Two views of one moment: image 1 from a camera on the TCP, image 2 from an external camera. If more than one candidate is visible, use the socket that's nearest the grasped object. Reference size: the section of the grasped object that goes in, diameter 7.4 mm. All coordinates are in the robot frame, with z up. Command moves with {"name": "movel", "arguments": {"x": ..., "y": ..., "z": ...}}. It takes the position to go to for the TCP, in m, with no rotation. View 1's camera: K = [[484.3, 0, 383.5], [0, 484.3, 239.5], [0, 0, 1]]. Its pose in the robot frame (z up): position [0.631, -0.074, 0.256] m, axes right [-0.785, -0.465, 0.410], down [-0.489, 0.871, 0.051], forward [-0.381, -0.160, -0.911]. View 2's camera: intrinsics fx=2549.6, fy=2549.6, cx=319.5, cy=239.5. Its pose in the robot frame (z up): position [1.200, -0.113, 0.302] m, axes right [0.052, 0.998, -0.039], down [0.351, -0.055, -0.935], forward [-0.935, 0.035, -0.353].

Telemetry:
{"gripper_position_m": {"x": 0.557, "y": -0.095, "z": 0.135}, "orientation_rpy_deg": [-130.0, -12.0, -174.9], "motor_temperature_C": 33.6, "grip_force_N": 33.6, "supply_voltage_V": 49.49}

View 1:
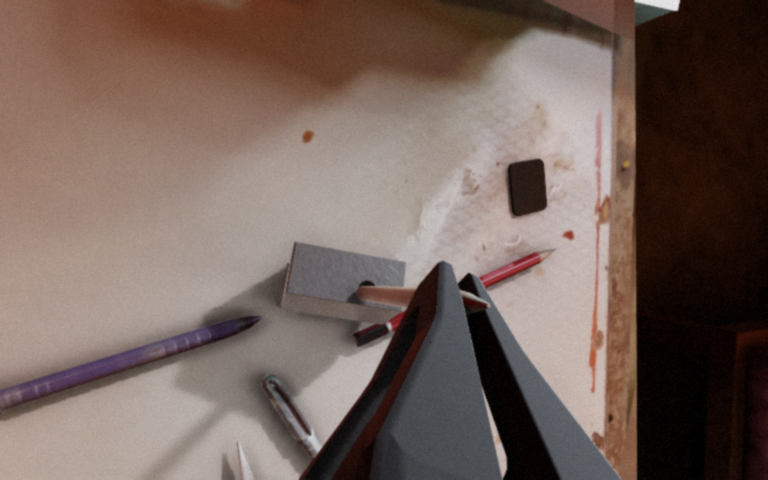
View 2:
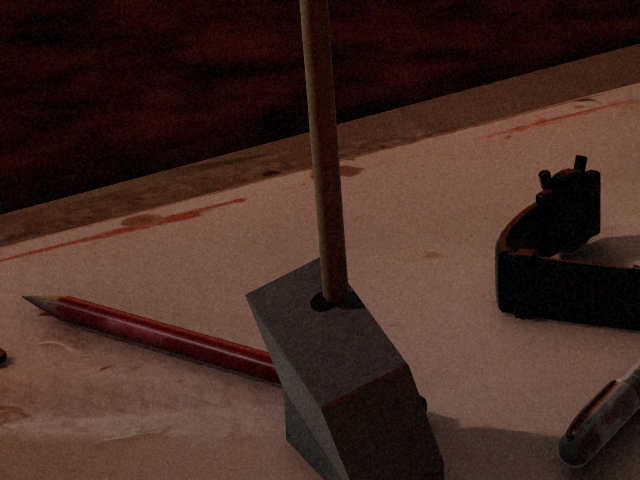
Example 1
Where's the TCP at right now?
{"x": 0.557, "y": -0.095, "z": 0.135}

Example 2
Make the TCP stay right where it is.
{"name": "movel", "arguments": {"x": 0.557, "y": -0.095, "z": 0.135}}

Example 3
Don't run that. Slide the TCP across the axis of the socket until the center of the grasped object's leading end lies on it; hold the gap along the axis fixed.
{"name": "movel", "arguments": {"x": 0.556, "y": -0.098, "z": 0.135}}
